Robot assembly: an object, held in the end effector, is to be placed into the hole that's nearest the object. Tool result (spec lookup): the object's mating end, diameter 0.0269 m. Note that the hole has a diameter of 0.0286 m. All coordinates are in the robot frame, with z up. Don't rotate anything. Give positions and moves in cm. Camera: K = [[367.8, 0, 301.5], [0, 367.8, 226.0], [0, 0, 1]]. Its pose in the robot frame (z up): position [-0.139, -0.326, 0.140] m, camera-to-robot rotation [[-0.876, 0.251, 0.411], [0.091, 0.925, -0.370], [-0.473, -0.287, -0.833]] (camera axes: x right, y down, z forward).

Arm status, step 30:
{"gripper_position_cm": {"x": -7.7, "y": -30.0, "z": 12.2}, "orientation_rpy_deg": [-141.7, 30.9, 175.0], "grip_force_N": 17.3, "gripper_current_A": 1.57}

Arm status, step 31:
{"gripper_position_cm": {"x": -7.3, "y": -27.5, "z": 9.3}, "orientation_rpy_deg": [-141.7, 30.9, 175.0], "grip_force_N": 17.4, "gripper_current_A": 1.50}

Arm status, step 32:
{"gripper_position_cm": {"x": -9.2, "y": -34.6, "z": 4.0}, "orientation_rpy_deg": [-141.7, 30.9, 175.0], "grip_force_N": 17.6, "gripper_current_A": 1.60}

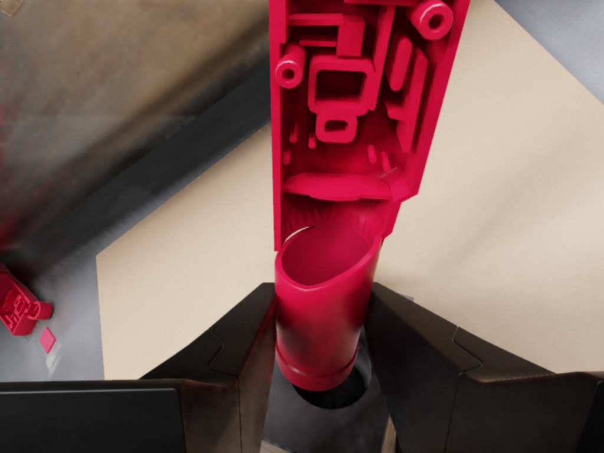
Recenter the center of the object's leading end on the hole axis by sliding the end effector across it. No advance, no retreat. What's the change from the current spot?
{"x": -0.5, "y": 0.2, "z": -0.2}
